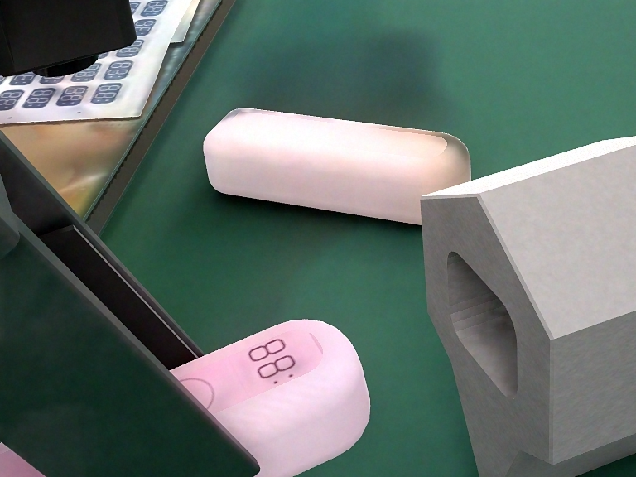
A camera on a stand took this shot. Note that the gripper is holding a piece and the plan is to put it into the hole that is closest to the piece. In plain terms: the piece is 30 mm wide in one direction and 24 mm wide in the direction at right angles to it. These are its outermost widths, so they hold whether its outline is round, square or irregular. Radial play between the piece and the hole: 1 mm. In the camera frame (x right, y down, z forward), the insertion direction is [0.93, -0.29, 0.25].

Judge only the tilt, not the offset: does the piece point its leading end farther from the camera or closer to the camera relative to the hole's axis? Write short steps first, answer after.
Leading end at (358, 366)
30 mm back along its center line: (238, 419)
If it were straight, that would be at (235, 408)
The difference has a component of 1.4 px farther from the camera
At about 0.6 px/mm, that's 1.4 / 0.6 = 2.3 mm
Its tail end leans asin(2.3 / 30) = 4° that way, so its leading end points closer to the camera
Answer: Closer
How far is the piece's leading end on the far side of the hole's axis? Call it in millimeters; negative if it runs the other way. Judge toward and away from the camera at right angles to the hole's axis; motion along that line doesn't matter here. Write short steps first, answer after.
Leading end at (358, 366), hole at (481, 324)
Gap along the axis ≈ 25.1 mm
Pushed straight in, it lands at (456, 333)
Its miss has a component of 26.0 px farther from the camera
Scale that way ≈ 1.5 px/mm
Offset = 26.0 / 1.5 = 17.3 mm
Answer: 17.3
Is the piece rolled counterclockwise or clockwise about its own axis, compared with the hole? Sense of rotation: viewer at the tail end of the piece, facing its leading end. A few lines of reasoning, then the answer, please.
Across its leading end, its midline runs from (346, 347) to (371, 386)
Matched to the hole, that would run from (346, 348) to (371, 385)
So it's rolled about 2° clockwise
Answer: Clockwise
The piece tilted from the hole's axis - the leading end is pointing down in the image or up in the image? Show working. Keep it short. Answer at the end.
Leading end at (358, 366)
30 mm back along its center line: (238, 419)
If it were straight, that would be at (235, 408)
The difference has a component of 11.1 px down in the image
At about 4.49 px/mm, that's 11.1 / 4.49 = 2.5 mm
Its tail end leans asin(2.5 / 30) = 5° that way, so its leading end points up in the image
Answer: Up
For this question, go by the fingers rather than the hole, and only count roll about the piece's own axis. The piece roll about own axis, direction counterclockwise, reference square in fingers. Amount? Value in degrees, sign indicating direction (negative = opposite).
-2
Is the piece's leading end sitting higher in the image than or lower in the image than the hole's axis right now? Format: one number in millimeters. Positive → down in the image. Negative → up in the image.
0.1
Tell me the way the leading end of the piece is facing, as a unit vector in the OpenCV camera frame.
[0.91, -0.38, 0.18]
